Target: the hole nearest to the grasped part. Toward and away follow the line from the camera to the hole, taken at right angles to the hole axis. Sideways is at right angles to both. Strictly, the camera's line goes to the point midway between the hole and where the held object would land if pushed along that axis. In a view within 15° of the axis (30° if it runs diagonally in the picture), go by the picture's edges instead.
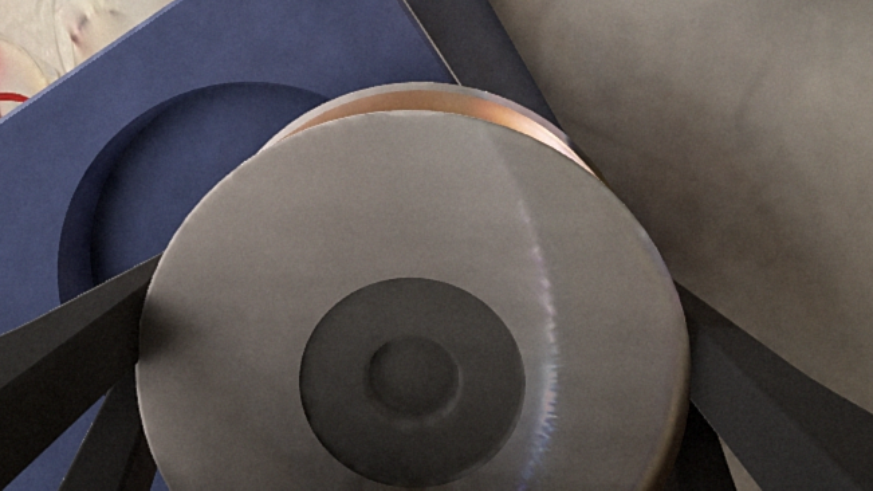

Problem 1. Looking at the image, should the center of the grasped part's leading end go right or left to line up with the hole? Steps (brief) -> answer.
Leading end at [422, 297], hole at [253, 277]
Gap along the axis ≈ 17.1 mm
Pushed straight in, it lands at [425, 266]
Its miss has a component of 149.8 px right
Scale that way ≈ 5.52 px/mm
Offset = 149.8 / 5.52 = 27.1 mm
Answer: Left
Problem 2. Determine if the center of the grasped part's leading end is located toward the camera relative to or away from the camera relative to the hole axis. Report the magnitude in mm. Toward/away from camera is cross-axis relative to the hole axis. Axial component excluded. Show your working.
Leading end at [422, 297], hole at [253, 277]
Gap along the axis ≈ 17.1 mm
Pushed straight in, it lands at [425, 266]
Its miss has a component of 83.5 px toward the camera
Scale that way ≈ 5.41 px/mm
Offset = 83.5 / 5.41 = 15.4 mm
Answer: Toward, 15.4 mm
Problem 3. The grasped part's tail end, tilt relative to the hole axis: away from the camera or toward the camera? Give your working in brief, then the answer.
Leading end at [422, 297]
20 mm back along its center line: [415, 359]
If it were straight, that would be at [417, 347]
The difference has a component of 12.0 px away from the camera
At about 7.38 px/mm, that's 12.0 / 7.38 = 1.6 mm
Its tail end leans asin(1.6 / 20) = 5° that way, so its leading end points toward the camera
Answer: Away
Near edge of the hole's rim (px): [336, 101]
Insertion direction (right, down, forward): [0.00, -0.08, 1.00]
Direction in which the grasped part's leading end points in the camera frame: [0.02, -0.16, 0.99]
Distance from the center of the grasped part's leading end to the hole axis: 31.2 mm
